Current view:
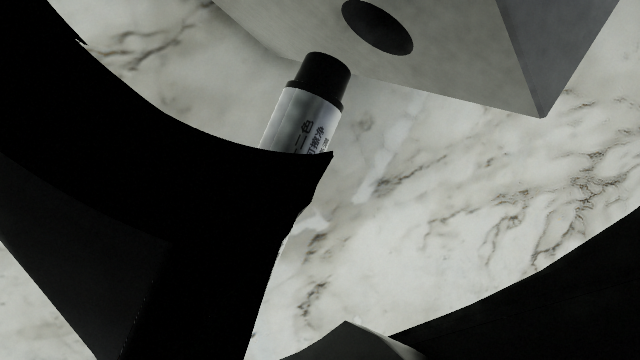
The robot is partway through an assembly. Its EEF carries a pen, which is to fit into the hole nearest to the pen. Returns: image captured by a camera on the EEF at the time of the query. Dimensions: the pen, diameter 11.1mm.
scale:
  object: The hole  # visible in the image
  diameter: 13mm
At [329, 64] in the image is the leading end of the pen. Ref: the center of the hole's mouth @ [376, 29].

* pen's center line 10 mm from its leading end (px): [307, 115]
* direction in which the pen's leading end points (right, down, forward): [0.39, -0.92, 0.06]
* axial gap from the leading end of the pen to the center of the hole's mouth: 6.3 mm
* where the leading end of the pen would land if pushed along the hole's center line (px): [348, 33]
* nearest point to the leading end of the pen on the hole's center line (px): [355, 64]

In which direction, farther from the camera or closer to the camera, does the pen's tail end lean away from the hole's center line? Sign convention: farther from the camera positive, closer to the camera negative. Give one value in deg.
-5.5

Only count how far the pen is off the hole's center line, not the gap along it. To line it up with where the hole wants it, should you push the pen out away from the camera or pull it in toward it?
Pull in

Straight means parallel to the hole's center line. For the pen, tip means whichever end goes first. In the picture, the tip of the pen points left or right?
left

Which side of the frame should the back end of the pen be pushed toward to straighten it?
Left
